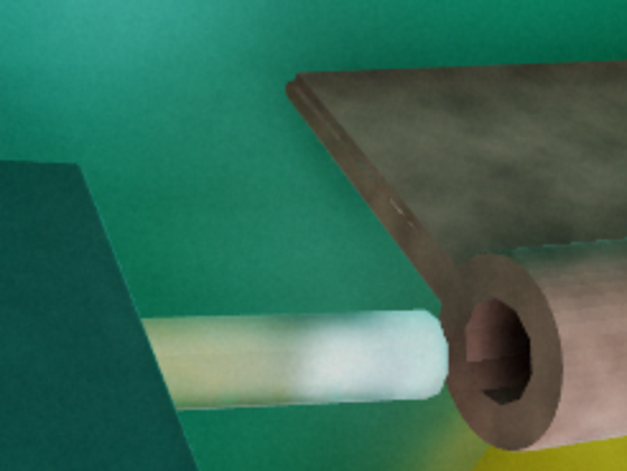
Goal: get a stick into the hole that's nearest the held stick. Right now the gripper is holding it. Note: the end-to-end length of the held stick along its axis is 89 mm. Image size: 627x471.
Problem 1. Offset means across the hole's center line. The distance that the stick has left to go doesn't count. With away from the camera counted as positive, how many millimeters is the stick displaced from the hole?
5.0 mm

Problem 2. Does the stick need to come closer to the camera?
Yes.

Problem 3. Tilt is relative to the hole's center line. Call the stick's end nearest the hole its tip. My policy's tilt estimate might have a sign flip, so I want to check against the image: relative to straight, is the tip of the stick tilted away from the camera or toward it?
The tip is tilted toward the camera.

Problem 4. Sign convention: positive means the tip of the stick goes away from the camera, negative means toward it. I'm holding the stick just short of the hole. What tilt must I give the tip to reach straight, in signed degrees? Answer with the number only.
5

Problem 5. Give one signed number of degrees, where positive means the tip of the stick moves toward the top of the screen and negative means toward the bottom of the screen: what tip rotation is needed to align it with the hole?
4

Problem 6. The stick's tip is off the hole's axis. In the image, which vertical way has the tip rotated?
Down
